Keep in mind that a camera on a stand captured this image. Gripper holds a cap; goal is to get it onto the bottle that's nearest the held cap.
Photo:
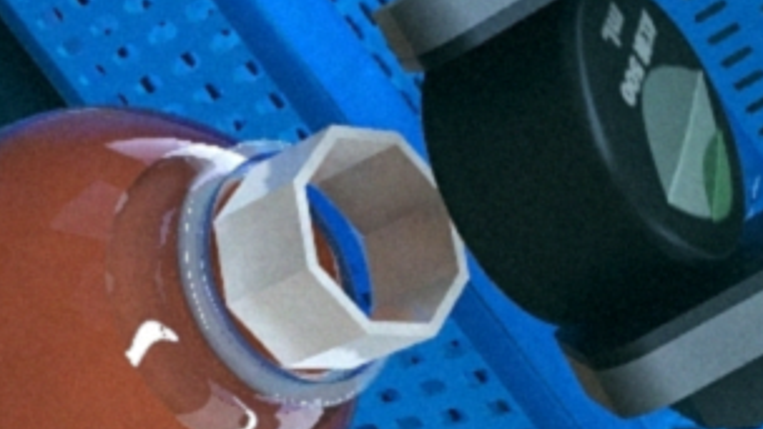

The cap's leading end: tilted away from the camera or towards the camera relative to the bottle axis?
Towards
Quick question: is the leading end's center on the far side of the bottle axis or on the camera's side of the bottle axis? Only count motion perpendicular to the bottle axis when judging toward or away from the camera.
Camera's side
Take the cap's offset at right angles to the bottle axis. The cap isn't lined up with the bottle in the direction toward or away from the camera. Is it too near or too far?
Too near
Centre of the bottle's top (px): (383, 231)
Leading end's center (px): (514, 180)
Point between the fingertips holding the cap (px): (557, 172)
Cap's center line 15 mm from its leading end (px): (647, 120)
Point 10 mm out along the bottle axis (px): (447, 202)
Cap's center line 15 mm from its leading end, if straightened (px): (631, 127)
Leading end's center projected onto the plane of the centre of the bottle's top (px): (363, 248)
